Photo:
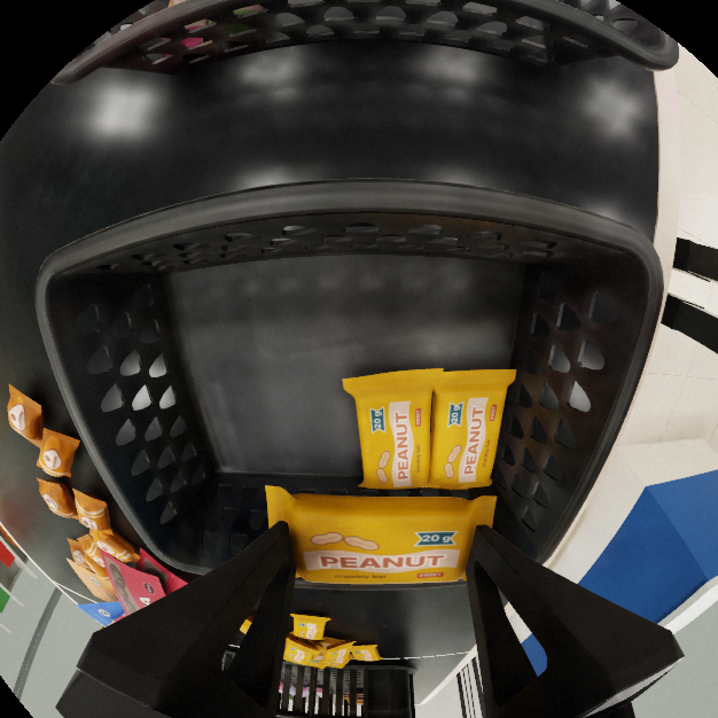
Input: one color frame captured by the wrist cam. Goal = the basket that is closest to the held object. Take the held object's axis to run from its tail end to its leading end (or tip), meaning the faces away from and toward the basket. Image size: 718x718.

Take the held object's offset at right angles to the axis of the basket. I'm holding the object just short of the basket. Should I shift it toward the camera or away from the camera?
I should shift it toward the camera.
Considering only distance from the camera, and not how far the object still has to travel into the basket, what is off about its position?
It is too far from the camera
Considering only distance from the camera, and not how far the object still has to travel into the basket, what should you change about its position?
Move it closer to the camera
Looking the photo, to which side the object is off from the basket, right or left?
Right
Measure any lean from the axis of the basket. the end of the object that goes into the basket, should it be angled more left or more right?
left
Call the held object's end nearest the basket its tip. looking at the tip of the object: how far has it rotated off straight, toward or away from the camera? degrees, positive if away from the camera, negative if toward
+10°
